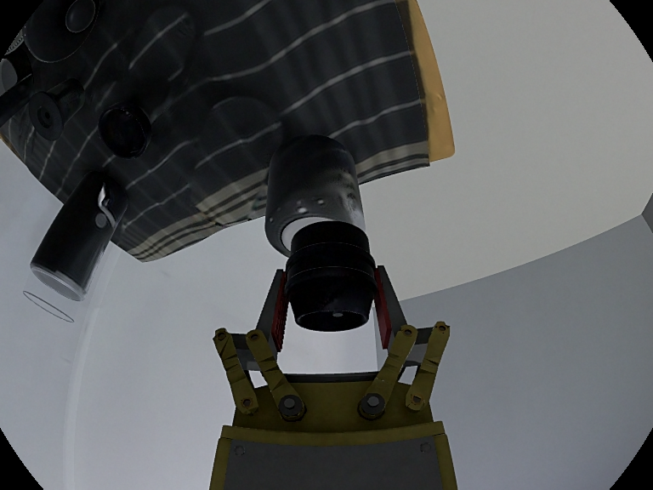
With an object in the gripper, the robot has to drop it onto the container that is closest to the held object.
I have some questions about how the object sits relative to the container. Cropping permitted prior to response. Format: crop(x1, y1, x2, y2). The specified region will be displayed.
crop(240, 170, 460, 390)
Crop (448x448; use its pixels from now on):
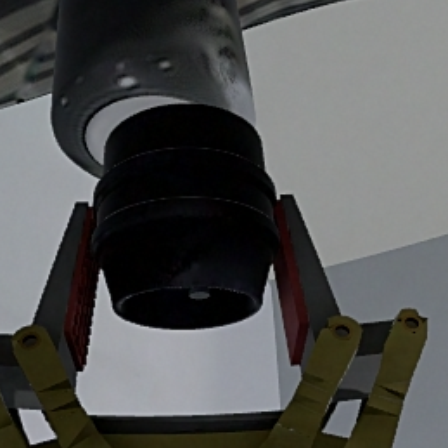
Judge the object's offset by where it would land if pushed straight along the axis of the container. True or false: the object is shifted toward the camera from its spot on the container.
False
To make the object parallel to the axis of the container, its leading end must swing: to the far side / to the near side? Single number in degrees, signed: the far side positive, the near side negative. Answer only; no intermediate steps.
1
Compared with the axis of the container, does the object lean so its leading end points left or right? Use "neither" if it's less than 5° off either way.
neither
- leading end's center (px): (183,153)
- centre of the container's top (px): (153,142)
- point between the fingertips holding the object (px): (185,218)
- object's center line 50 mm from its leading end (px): (186,279)
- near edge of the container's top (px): (151,80)
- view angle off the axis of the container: 53°
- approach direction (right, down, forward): [0.00, -0.81, 0.59]
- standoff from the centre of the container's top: 0.0013 m
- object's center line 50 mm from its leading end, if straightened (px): (185,277)
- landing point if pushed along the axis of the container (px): (183,150)
